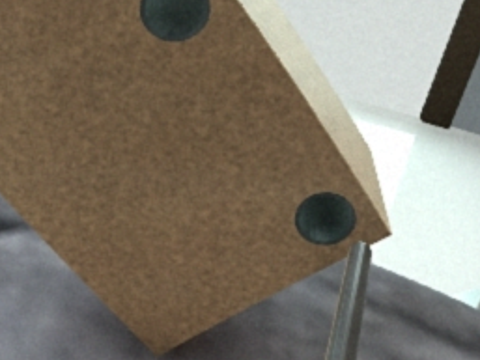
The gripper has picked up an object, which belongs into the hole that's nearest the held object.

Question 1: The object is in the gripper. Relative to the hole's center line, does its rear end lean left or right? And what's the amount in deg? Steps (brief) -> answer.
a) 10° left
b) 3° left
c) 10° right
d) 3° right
Leading end at (360, 249)
20 mm back along its center line: (348, 319)
If it were straight, that would be at (371, 320)
The difference has a component of 23.2 px left
At about 6.81 px/mm, that's 23.2 / 6.81 = 3.4 mm
Its rear end leans asin(3.4 / 20) = 10° that way, so its leading end points right
Answer: a
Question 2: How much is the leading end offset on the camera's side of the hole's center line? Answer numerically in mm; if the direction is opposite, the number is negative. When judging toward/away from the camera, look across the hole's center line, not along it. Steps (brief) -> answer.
Leading end at (360, 249), hole at (325, 219)
Gap along the axis ≈ 13.9 mm
Pushed straight in, it lands at (354, 211)
Its miss has a component of 4.7 px toward the camera
Scale that way ≈ 4.62 px/mm
Offset = 4.7 / 4.62 = 1.0 mm
Answer: +1.0
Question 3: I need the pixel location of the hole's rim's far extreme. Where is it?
(328, 241)
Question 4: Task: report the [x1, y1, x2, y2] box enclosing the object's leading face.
[349, 239, 372, 259]
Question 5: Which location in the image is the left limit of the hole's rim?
(299, 222)
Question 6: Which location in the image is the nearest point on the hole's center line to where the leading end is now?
(328, 258)
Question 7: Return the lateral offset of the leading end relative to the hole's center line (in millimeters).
5.7 mm
